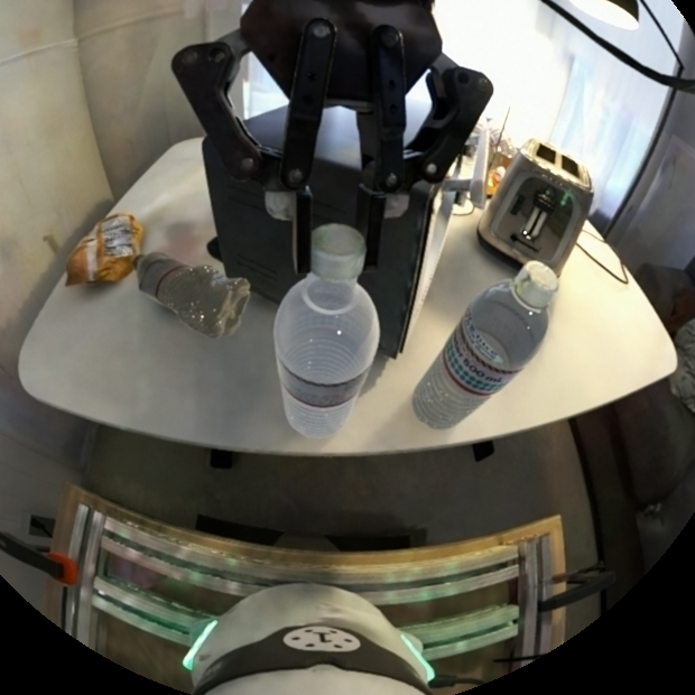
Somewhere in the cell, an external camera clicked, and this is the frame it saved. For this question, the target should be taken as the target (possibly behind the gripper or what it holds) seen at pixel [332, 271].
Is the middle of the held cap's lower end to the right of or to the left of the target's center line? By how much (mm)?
1 mm right

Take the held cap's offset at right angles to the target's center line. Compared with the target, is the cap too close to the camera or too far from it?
Too far

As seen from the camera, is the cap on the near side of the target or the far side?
far

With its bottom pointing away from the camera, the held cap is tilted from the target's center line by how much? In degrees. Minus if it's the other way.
-1

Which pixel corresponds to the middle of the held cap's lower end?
(335, 262)

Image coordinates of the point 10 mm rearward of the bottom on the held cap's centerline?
(337, 246)

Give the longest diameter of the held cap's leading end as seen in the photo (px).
56

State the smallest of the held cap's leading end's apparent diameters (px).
38

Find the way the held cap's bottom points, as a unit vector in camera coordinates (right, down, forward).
[-0.06, 0.72, 0.69]

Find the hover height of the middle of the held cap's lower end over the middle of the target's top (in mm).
3

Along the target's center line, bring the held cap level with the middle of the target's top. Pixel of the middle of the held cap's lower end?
(334, 266)
